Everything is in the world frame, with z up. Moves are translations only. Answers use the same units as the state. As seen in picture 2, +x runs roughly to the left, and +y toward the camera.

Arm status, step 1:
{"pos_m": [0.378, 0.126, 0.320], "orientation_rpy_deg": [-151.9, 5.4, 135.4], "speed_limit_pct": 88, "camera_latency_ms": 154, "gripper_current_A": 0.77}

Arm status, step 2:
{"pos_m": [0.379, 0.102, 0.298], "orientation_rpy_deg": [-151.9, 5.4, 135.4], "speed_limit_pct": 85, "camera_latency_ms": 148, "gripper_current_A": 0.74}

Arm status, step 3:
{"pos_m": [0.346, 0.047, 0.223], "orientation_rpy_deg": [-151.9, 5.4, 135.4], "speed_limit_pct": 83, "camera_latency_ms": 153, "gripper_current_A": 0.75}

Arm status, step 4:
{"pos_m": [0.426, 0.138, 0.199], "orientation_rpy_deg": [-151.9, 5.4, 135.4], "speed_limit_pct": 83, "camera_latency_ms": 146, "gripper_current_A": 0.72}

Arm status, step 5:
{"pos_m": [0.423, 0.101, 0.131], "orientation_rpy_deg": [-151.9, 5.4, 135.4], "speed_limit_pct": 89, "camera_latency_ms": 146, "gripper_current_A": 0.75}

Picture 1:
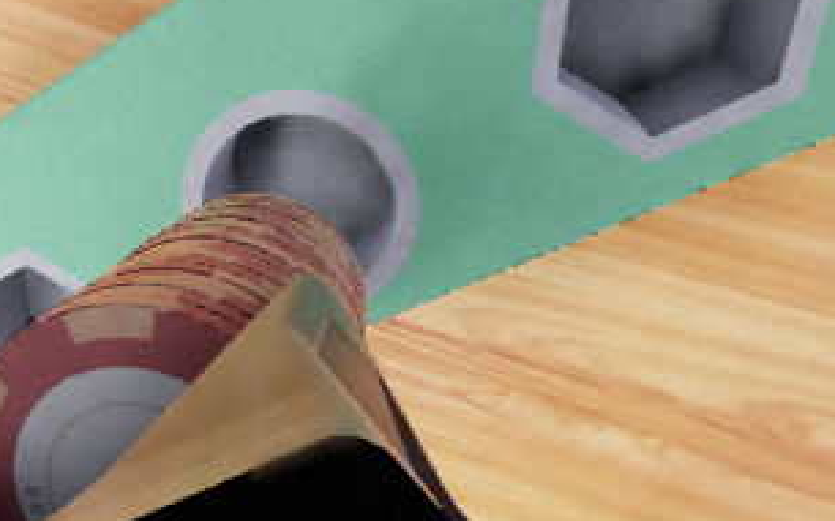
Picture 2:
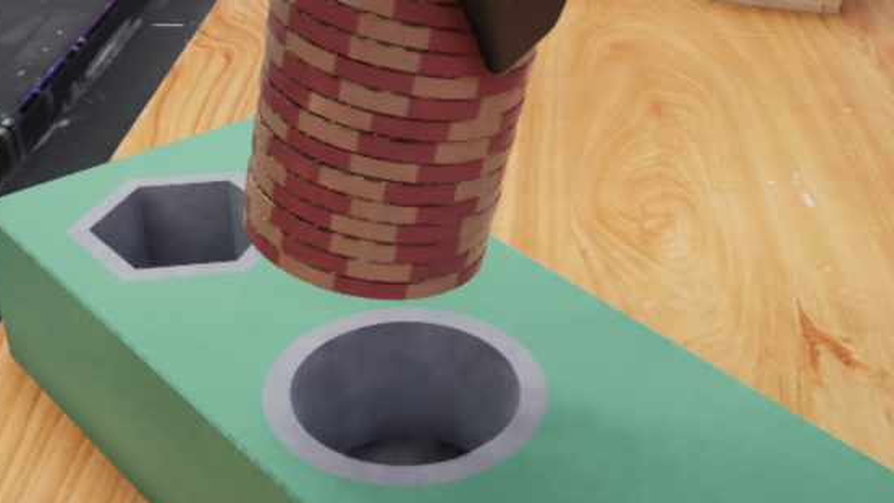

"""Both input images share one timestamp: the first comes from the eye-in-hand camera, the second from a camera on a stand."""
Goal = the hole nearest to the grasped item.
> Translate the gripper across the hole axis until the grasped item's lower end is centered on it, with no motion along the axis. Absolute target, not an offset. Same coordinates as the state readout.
[0.416, 0.102, 0.131]
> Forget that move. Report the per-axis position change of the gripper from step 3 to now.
[0.077, 0.054, -0.092]
